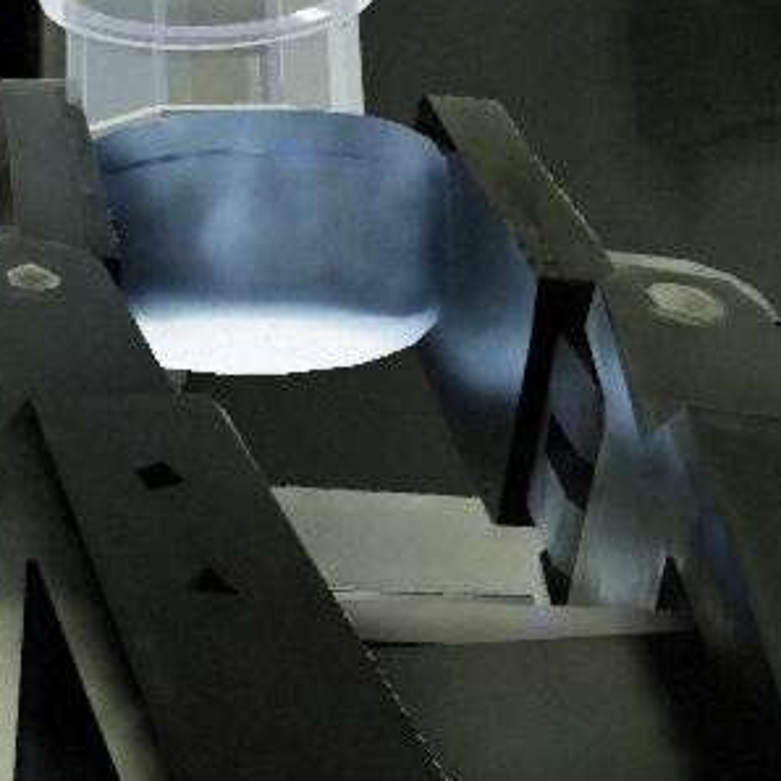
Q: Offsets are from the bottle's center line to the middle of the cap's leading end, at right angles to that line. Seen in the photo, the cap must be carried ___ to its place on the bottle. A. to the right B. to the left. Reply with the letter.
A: B
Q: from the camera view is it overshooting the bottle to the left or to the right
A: to the right
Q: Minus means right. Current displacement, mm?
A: -3.3 mm
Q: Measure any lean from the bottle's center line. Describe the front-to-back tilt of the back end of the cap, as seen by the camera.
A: Leaning toward the camera
